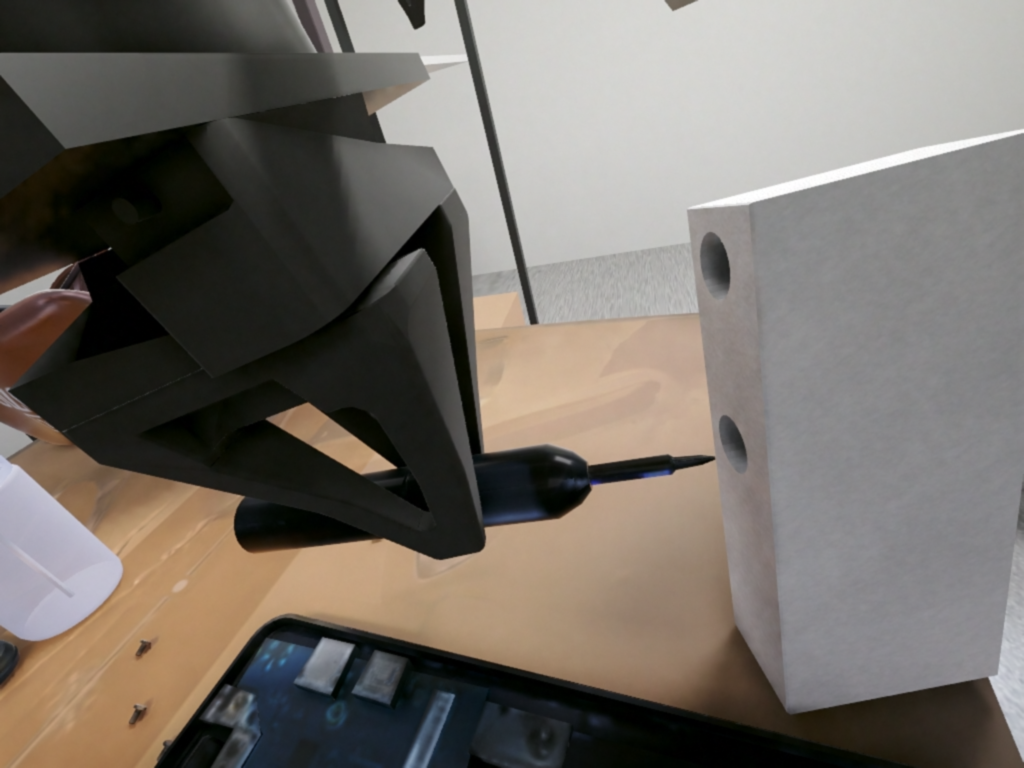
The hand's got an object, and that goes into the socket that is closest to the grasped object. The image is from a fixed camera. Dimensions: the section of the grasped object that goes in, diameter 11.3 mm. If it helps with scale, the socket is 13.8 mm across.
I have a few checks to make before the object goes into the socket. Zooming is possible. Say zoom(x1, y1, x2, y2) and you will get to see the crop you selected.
zoom(530, 330, 840, 640)
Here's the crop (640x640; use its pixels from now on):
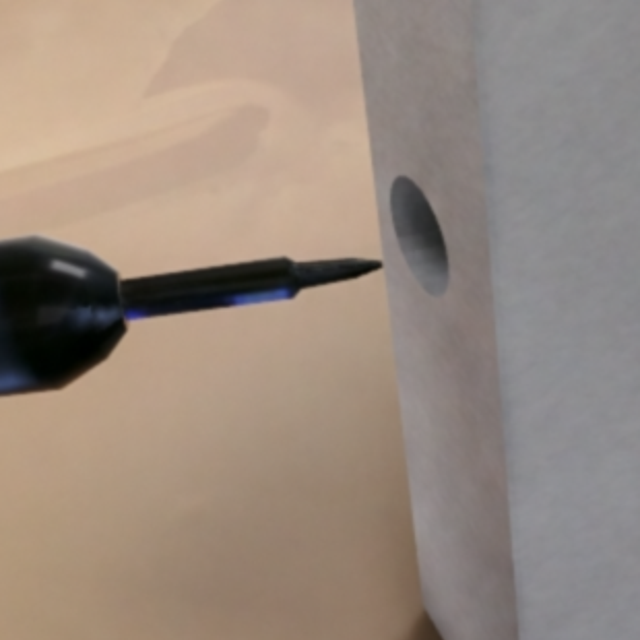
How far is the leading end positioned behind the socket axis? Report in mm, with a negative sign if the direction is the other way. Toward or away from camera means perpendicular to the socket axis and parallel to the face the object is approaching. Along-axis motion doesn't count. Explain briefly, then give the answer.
Leading end at (382, 264), socket at (418, 235)
Gap along the axis ≈ 4.4 mm
Pushed straight in, it lands at (420, 255)
Its miss has a component of 3.4 px away from the viewer
Scale that way ≈ 3.21 px/mm
Offset = 3.4 / 3.21 = 1.1 mm
So: 1.1
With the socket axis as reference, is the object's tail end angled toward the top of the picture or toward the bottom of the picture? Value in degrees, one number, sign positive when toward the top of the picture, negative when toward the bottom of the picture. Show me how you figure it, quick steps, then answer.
Leading end at (382, 264)
30 mm back along its center line: (116, 301)
If it were straight, that would be at (119, 323)
The difference has a component of 22.3 px toward the top of the picture
At about 8.82 px/mm, that's 22.3 / 8.82 = 2.5 mm
Its tail end leans asin(2.5 / 30) = 5° that way, so its leading end points toward the bottom of the picture
So: 5
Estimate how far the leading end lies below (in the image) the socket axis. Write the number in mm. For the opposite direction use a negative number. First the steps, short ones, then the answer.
Leading end at (382, 264), socket at (418, 235)
Gap along the axis ≈ 4.4 mm
Pushed straight in, it lands at (420, 255)
Its miss has a component of 19.9 px toward the bottom of the picture
Scale that way ≈ 9.28 px/mm
Offset = 19.9 / 9.28 = 2.1 mm
So: 2.1
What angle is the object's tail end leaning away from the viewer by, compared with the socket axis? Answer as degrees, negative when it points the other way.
10
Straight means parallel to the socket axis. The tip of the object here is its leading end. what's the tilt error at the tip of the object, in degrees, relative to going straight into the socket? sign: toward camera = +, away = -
+10°
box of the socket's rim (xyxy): [390, 175, 449, 297]
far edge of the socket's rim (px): (397, 240)
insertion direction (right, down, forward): [0.97, -0.23, -0.06]
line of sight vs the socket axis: 71 degrees
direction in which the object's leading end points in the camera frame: [0.95, -0.19, -0.25]
